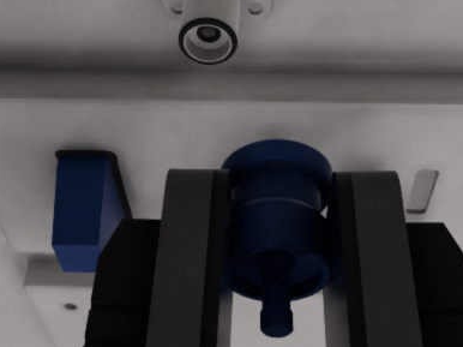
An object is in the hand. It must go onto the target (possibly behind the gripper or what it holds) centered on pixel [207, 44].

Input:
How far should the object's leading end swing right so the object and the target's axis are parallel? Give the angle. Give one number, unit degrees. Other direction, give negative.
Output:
1
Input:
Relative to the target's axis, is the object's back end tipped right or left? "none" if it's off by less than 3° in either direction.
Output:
none
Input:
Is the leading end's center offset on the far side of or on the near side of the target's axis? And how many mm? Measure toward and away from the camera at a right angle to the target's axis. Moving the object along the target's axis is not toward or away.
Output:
Far side, 1.8 mm
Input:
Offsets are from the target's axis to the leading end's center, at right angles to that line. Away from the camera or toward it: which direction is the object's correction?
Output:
Toward the camera.
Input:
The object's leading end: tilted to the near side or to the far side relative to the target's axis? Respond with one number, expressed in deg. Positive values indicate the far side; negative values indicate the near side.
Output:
0
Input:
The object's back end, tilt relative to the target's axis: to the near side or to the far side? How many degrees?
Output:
0°
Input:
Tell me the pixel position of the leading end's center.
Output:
[275, 174]
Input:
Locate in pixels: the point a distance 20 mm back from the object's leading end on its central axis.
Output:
[275, 314]
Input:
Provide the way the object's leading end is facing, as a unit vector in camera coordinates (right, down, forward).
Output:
[0.04, -0.83, 0.56]
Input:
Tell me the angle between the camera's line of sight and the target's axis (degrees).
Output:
42°
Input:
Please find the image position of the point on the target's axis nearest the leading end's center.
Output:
[195, 161]
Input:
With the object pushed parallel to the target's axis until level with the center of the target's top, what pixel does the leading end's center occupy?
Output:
[278, 57]
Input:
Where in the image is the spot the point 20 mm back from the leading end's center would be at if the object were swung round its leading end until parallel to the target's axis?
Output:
[272, 315]
